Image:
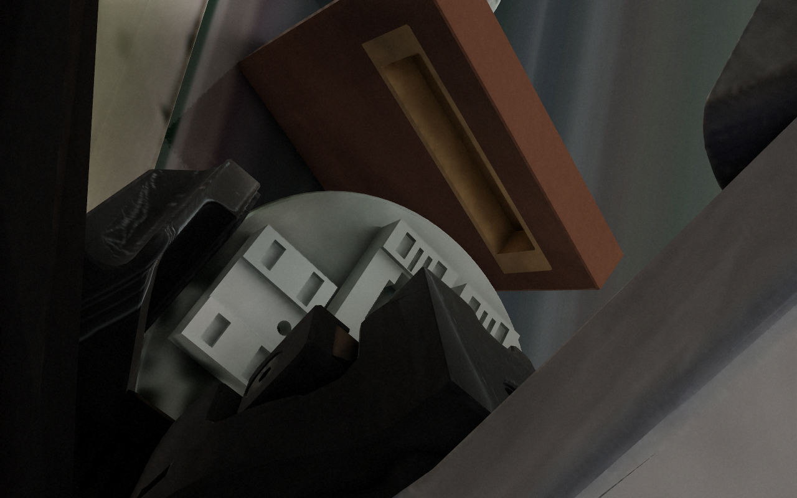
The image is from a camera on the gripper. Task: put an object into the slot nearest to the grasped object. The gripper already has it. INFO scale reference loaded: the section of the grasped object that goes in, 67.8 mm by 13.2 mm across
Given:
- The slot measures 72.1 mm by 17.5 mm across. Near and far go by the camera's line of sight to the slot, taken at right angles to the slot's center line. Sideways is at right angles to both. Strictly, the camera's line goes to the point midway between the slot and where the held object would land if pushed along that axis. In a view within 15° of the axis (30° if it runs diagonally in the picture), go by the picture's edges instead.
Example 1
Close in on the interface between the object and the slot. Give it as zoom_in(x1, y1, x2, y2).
zoom_in(350, 10, 740, 400)
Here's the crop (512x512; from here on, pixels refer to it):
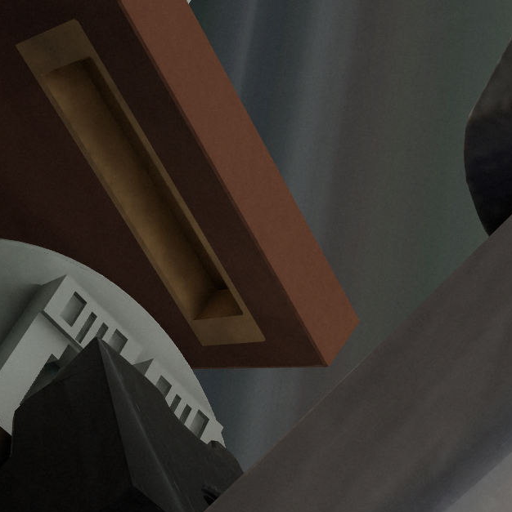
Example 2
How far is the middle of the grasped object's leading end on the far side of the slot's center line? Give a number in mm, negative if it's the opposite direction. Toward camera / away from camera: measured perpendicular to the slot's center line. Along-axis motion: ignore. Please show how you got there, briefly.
Leading end at (129, 317), slot at (145, 198)
Gap along the axis ≈ 31.8 mm
Pushed straight in, it lands at (207, 228)
Its miss has a component of 19.8 px nearer to the camera
Scale that way ≈ 2.8 px/mm
Offset = 19.8 / 2.8 = 7.1 mm
Answer: -7.1
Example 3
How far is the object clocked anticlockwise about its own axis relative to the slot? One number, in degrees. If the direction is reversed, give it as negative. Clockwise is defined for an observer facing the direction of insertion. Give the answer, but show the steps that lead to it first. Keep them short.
Across its leading end, its midline runs from (89, 277) to (167, 355)
Matched to the slot, that would run from (94, 276) to (161, 356)
So it's rolled about 8° anticlockwise
Answer: +8
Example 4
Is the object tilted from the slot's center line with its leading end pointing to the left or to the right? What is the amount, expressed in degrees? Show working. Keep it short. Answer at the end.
Leading end at (129, 317)
10 mm back along its center line: (108, 352)
If it were straight, that would be at (101, 348)
The difference has a component of 7.6 px to the right
At about 4.92 px/mm, that's 7.6 / 4.92 = 1.5 mm
Its tail end leans asin(1.5 / 10) = 9° that way, so its leading end points to the left
Answer: Left, 9 deg
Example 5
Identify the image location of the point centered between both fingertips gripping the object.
(19, 393)
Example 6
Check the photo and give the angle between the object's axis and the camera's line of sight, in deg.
57 deg
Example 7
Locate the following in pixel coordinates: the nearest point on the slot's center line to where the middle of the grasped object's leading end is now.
(64, 282)
